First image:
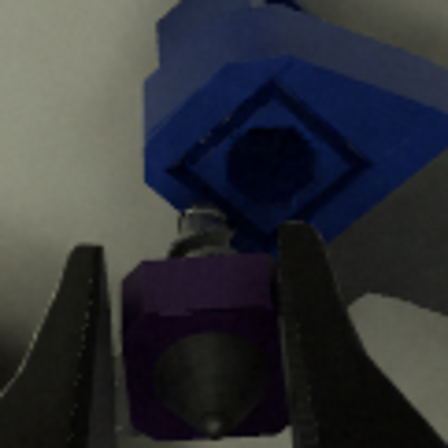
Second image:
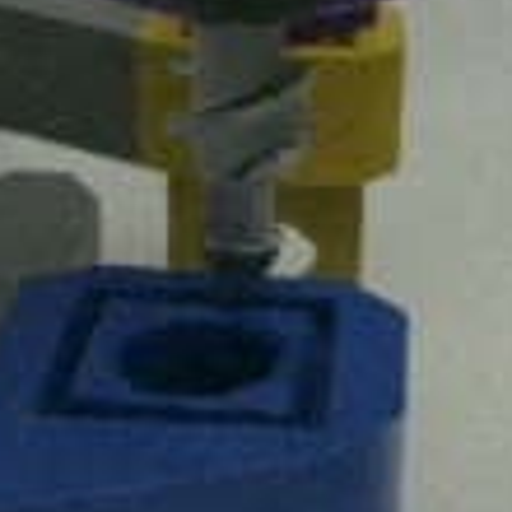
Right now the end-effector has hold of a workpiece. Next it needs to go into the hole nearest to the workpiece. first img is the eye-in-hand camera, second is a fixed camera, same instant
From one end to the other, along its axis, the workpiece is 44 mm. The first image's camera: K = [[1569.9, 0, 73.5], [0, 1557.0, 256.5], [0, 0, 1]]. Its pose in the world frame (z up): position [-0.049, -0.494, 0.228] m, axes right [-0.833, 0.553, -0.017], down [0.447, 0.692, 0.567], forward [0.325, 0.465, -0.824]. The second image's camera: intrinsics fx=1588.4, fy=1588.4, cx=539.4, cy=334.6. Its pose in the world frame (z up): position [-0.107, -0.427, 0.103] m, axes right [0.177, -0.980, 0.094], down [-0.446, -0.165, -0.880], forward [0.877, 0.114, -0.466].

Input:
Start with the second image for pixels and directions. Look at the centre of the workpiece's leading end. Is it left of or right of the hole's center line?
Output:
Right

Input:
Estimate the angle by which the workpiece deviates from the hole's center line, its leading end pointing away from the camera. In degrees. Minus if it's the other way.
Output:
-2

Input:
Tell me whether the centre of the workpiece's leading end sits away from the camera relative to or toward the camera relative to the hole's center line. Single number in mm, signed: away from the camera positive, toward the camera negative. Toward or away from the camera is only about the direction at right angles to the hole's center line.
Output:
10.8

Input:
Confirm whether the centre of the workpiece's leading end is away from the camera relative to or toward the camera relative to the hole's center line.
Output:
Away

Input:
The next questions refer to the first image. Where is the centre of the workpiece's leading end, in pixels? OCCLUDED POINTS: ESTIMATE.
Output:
x=202, y=215

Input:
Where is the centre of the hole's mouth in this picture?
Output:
x=271, y=168

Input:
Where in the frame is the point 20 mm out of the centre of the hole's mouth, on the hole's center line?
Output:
x=285, y=250

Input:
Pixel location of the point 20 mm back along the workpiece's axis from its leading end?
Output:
x=207, y=304

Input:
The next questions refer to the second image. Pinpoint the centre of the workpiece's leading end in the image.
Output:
x=241, y=267

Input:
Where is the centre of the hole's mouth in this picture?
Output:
x=194, y=350

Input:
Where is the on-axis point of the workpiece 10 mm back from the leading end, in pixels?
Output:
x=239, y=150

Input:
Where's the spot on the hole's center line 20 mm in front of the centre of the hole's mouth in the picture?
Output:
x=192, y=97

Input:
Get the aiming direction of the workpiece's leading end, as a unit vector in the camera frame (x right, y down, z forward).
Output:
[-0.07, 0.90, 0.43]

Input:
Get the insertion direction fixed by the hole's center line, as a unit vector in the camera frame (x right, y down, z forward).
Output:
[-0.09, 0.88, 0.47]

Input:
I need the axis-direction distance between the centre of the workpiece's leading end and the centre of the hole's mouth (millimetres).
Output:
1.7

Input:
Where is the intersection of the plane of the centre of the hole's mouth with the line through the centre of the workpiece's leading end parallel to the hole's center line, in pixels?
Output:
x=240, y=286

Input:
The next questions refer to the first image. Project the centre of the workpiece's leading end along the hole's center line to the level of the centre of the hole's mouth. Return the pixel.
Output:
x=201, y=208

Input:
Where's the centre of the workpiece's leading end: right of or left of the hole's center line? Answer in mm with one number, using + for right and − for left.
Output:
-10.2

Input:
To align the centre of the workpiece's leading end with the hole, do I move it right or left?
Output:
Right

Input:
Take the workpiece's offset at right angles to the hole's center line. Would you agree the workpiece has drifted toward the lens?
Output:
No

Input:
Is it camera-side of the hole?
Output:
No.
